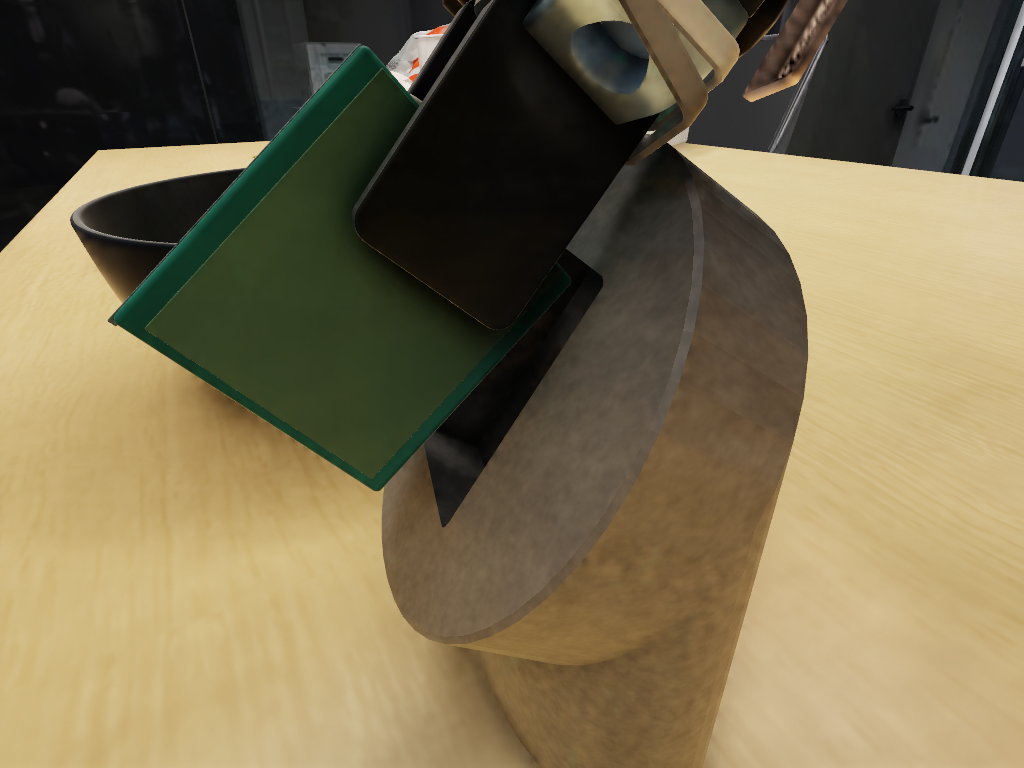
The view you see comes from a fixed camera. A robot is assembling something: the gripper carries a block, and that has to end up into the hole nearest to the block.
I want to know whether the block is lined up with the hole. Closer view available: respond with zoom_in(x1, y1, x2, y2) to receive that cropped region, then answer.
zoom_in(70, 120, 660, 710)
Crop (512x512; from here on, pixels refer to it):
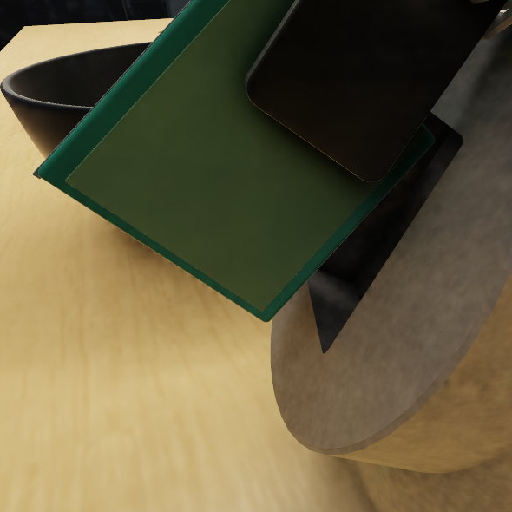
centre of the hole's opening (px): [367, 214]
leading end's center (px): [332, 208]
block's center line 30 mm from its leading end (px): [192, 85]
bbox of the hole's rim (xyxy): [303, 92, 466, 357]
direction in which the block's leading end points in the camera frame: [0.65, 0.59, 0.48]
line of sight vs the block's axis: 67°
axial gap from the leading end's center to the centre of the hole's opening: 6.4 mm
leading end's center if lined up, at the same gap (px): [337, 201]
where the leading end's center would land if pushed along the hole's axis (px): [362, 221]
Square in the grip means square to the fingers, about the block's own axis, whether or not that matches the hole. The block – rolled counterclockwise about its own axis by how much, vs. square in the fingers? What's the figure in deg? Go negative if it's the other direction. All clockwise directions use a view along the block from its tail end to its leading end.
+1
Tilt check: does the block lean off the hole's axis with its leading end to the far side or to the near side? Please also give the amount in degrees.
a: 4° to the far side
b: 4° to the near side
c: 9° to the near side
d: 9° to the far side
a
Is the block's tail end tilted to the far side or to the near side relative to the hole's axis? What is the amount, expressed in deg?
near side, 4°
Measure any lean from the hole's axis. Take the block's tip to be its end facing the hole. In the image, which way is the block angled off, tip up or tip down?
Tip down
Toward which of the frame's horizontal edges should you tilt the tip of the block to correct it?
Toward the top edge
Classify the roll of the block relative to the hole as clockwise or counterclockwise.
counterclockwise
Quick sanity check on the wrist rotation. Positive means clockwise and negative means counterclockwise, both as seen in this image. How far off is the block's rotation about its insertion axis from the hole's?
-9°
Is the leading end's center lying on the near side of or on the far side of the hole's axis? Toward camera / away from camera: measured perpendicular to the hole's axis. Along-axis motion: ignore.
far side
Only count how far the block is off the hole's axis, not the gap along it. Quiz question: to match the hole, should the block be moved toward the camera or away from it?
Toward it
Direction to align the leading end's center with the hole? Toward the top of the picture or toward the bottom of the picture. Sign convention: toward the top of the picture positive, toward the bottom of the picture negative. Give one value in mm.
+1.5
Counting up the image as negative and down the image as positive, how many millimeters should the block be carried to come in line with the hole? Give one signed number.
-1.5 mm
